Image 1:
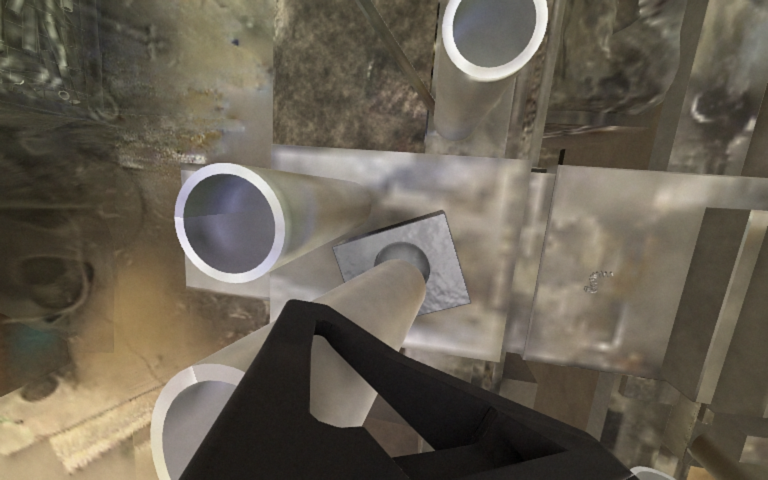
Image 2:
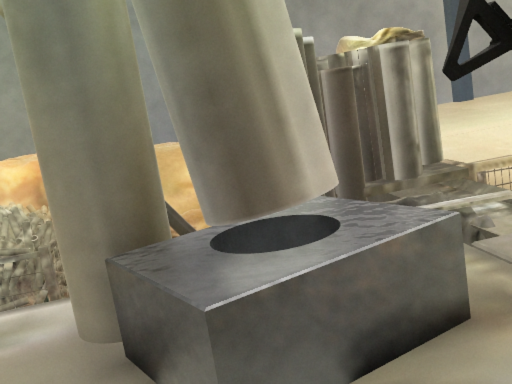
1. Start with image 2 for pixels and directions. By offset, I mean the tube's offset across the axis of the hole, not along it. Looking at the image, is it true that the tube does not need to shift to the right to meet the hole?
Yes

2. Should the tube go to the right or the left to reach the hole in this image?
The left

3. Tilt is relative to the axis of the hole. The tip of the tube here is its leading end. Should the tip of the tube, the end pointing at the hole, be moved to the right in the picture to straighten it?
No

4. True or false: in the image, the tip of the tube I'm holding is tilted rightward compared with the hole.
True

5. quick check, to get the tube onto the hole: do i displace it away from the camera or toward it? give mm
away from the camera, 11.6 mm

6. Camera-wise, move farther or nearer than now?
Farther

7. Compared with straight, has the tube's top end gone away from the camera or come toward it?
Away

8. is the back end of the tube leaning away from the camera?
yes
